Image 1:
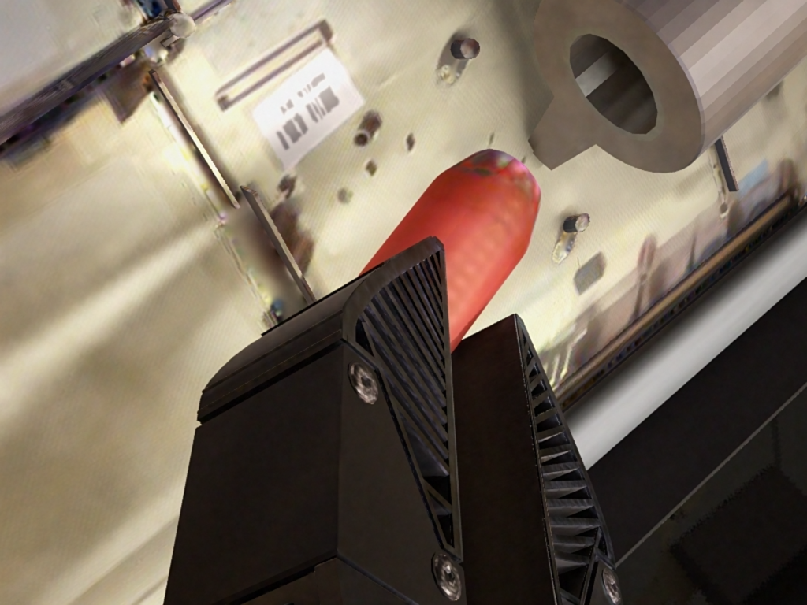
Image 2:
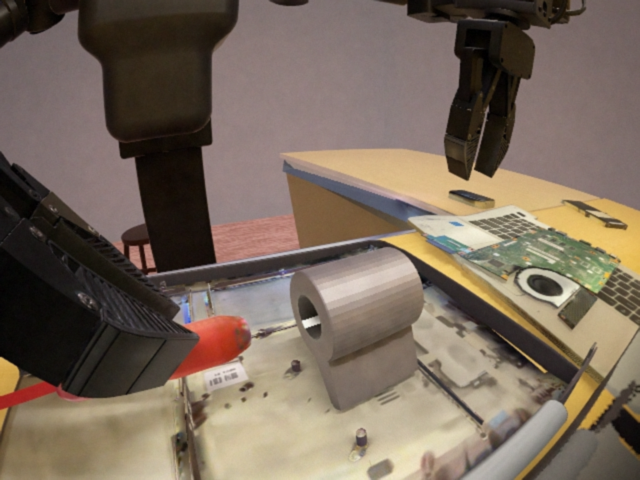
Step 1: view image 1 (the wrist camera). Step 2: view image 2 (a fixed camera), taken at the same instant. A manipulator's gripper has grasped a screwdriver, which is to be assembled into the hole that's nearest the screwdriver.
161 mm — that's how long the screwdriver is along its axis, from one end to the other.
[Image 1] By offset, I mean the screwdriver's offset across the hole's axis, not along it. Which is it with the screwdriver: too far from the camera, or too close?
Too close to the camera, 4 mm.
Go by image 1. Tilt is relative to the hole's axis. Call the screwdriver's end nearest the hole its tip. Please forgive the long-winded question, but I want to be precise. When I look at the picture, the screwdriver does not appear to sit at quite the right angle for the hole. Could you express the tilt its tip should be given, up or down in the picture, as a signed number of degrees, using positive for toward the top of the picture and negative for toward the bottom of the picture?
-11.0°
